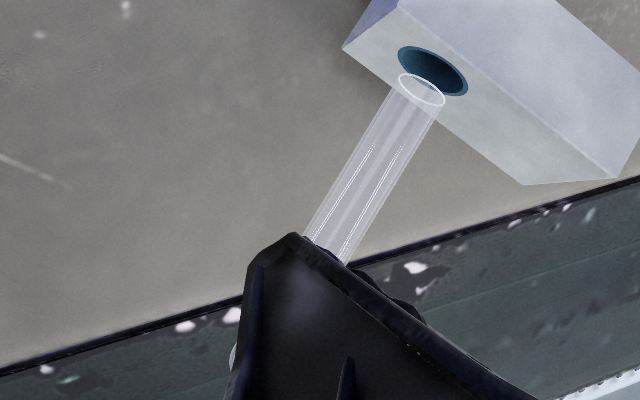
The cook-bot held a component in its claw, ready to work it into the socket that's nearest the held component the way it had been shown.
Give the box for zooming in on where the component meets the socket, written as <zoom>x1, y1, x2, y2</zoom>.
<zoom>260, 0, 510, 250</zoom>
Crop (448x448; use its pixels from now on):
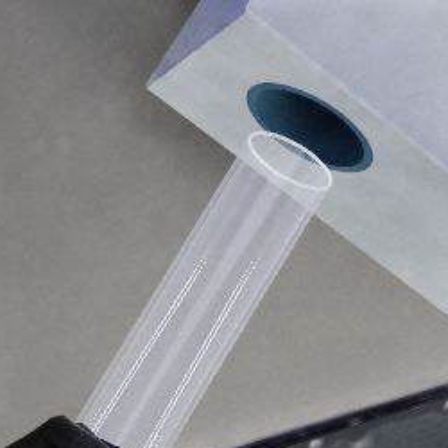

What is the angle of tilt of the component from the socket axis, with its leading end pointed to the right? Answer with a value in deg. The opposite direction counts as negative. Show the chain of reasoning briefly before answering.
Leading end at (290, 160)
30 mm back along its center line: (169, 358)
If it were straight, that would be at (168, 356)
The difference has a component of 1.3 px to the right
At about 8.14 px/mm, that's 1.3 / 8.14 = 0.2 mm
Its rear end leans asin(0.2 / 30) = 0° that way
Answer: 0

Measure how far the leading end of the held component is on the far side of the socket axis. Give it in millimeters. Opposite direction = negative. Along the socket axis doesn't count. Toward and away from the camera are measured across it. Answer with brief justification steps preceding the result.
Leading end at (290, 160), socket at (308, 128)
Gap along the axis ≈ 2.8 mm
Pushed straight in, it lands at (301, 142)
Its miss has a component of 15.4 px further from the camera
Scale that way ≈ 3.28 px/mm
Offset = 15.4 / 3.28 = 4.7 mm
Answer: +4.7
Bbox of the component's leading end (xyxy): [249, 130, 332, 188]
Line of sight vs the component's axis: 69°
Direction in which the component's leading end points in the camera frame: [0.52, -0.84, 0.16]
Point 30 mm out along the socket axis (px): (184, 330)
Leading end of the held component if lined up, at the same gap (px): (297, 147)
